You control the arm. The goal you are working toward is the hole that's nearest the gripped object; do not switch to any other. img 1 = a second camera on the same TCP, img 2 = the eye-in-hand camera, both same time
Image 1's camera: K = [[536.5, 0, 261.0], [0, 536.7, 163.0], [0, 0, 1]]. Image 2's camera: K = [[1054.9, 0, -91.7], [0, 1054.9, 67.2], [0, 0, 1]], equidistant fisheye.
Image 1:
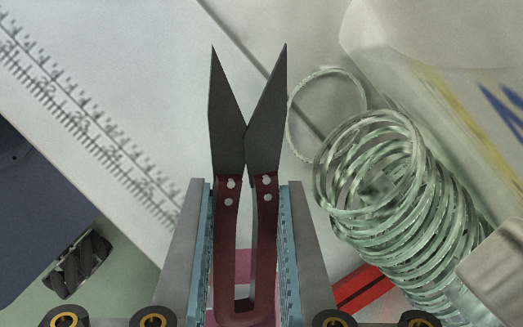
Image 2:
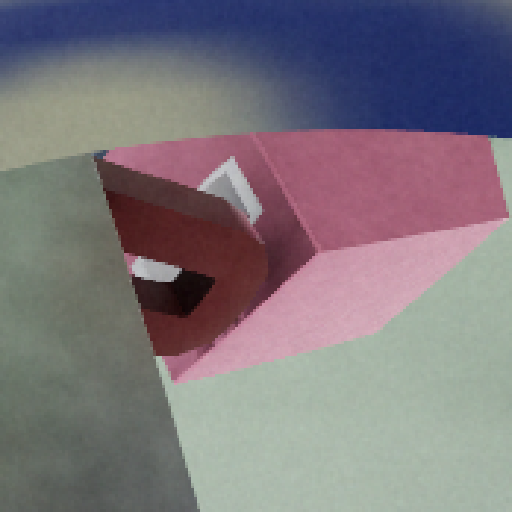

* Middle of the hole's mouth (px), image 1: (226, 296)
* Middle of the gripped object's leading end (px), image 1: (241, 320)
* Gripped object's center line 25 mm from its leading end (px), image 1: (242, 272)
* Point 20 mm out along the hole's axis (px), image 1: (221, 271)
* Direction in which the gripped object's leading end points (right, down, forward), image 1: [-0.04, 0.87, 0.49]
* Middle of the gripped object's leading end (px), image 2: (235, 292)
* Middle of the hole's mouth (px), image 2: (193, 240)
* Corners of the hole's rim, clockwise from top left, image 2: (223, 168), (252, 219), (163, 307), (140, 259)
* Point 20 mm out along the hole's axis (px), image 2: (91, 253)
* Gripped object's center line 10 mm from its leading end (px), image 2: (183, 278)
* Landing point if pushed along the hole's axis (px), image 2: (254, 288)
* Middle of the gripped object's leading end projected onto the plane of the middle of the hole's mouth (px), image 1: (242, 325)
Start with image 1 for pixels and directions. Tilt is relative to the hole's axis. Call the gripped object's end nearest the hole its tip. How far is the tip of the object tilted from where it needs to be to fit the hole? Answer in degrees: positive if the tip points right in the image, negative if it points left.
-10°
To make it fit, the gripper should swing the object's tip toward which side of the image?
Right
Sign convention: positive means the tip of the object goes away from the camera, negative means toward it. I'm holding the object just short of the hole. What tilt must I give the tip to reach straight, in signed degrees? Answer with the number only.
16
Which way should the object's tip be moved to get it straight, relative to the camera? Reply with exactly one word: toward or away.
away
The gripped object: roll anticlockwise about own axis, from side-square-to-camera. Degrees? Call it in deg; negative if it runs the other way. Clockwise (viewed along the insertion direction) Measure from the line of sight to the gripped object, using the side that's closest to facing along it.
15
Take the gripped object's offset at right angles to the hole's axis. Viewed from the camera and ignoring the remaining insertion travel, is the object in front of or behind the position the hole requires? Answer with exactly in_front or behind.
in_front
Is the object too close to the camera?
Yes.
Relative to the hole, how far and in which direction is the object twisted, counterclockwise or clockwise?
It's twisted 15° counterclockwise.
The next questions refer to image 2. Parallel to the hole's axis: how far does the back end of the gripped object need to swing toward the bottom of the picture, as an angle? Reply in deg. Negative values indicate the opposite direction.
18
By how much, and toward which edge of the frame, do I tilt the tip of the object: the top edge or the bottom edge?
18° toward the top edge
